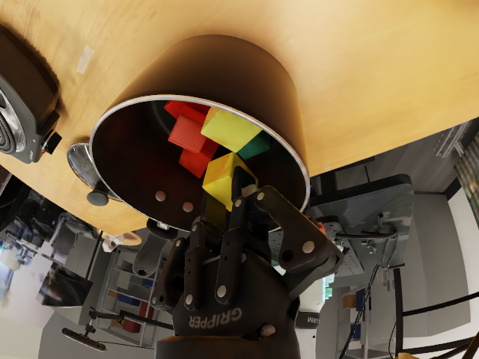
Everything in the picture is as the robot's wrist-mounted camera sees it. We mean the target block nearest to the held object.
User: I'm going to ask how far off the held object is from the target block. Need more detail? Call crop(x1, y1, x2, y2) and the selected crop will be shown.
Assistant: crop(190, 110, 300, 220)
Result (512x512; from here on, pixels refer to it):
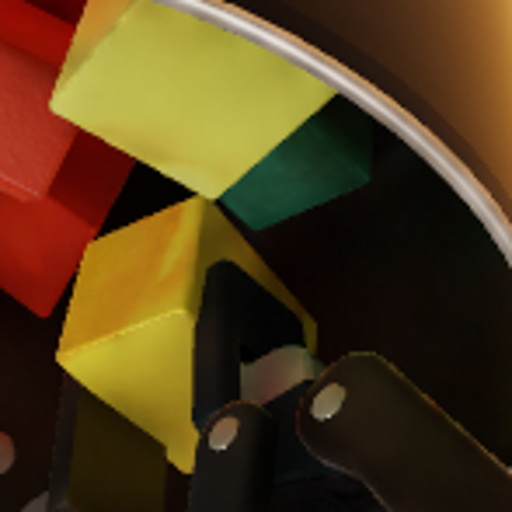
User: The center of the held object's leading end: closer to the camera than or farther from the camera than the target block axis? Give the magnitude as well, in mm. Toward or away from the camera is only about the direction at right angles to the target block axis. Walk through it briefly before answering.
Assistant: Leading end at (204, 284), target block at (265, 165)
Gap along the axis ≈ 27.0 mm
Pushed straight on, it lands at (222, 183)
Its miss has a component of 24.7 px farther from the camera
Scale that way ≈ 3.33 px/mm
Offset = 24.7 / 3.33 = 7.4 mm
=> farther, 7.4 mm
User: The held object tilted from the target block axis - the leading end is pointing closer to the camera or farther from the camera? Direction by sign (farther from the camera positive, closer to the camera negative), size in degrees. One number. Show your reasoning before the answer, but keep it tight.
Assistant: Leading end at (204, 284)
20 mm back along its center line: (191, 363)
If it were straight, that would be at (188, 369)
The difference has a component of 6.1 px closer to the camera
At about 2.98 px/mm, that's 6.1 / 2.98 = 2.0 mm
Its tail end leans asin(2.0 / 20) = 6° that way, so its leading end points farther from the camera
=> 6
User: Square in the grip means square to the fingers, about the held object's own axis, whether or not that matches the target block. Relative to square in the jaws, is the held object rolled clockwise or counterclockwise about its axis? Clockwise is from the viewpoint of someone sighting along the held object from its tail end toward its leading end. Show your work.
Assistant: Across its leading end, its midline runs from (147, 306) to (265, 259)
Square in the fingers, that would run from (152, 311) to (260, 254)
So it's rolled about 7° clockwise
=> clockwise
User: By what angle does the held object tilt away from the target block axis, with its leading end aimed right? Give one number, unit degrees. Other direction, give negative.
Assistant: -1
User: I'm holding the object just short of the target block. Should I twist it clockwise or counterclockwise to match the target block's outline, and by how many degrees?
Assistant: Counterclockwise, 5 degrees.
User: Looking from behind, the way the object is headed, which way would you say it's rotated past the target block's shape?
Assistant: Clockwise.
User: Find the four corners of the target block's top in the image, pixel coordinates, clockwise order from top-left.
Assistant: (157, 147), (279, 84), (372, 184), (253, 235)
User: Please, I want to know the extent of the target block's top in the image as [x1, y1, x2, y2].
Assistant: [157, 84, 372, 235]
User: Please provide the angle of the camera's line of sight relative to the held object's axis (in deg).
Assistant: 47°
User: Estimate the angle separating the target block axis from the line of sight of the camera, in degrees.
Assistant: 46°
